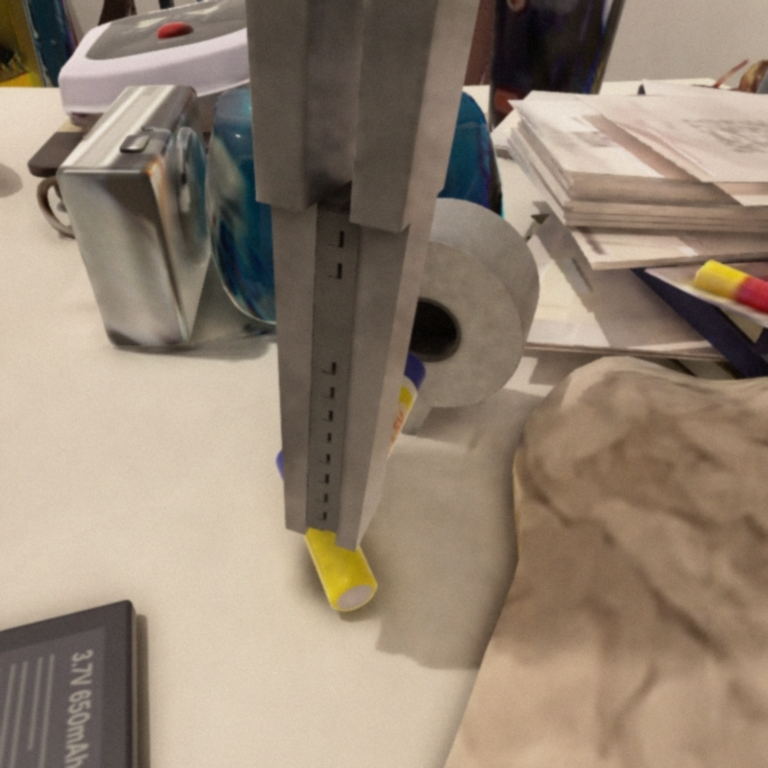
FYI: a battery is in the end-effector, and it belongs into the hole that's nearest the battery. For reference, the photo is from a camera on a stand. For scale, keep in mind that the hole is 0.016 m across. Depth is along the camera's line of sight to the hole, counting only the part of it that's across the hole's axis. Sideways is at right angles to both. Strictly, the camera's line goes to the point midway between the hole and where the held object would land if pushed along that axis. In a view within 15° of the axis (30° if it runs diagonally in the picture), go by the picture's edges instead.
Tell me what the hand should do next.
Tilt the battery's rear end 6° nearer to the camera, pivoting on its leading end. Then slide it straight in.
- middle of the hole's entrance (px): (424, 330)
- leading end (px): (407, 362)
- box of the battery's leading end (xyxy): [388, 346, 426, 377]
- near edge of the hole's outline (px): (437, 306)
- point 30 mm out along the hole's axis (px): (381, 408)
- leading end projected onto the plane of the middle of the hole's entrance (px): (421, 336)
